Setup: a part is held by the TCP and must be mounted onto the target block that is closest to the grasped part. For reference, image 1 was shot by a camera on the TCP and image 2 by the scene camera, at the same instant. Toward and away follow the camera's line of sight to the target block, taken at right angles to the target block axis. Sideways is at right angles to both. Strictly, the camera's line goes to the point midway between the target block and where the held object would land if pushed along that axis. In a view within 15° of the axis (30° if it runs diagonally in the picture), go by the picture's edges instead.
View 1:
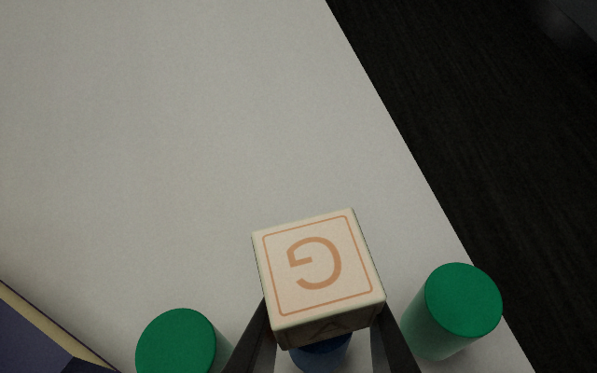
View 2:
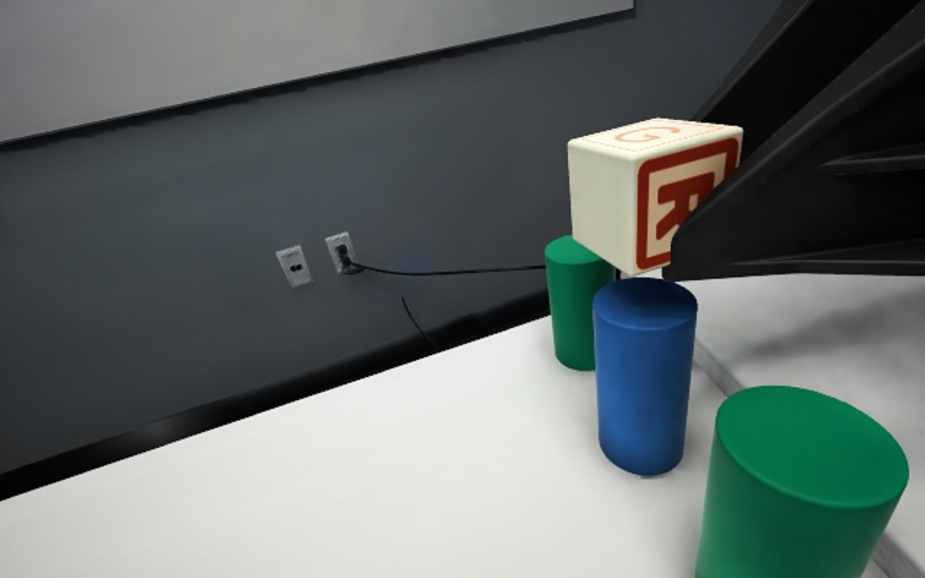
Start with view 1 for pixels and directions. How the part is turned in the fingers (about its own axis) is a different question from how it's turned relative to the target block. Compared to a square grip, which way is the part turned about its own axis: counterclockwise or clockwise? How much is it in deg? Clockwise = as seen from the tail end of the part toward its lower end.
Counterclockwise, 18 deg
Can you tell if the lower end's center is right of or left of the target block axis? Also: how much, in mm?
0.0 mm
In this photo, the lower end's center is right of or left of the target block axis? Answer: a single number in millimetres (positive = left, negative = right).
0.0
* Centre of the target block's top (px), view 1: (316, 311)
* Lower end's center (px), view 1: (316, 295)
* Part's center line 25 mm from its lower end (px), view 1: (317, 267)
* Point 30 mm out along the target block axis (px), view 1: (316, 284)
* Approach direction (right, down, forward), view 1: [0.04, 0.52, 0.85]
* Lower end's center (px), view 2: (643, 243)
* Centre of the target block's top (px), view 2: (642, 299)
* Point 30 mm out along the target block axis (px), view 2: (645, 202)
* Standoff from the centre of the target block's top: 18.2 mm
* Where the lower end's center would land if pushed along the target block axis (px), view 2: (642, 300)
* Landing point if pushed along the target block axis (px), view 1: (316, 310)
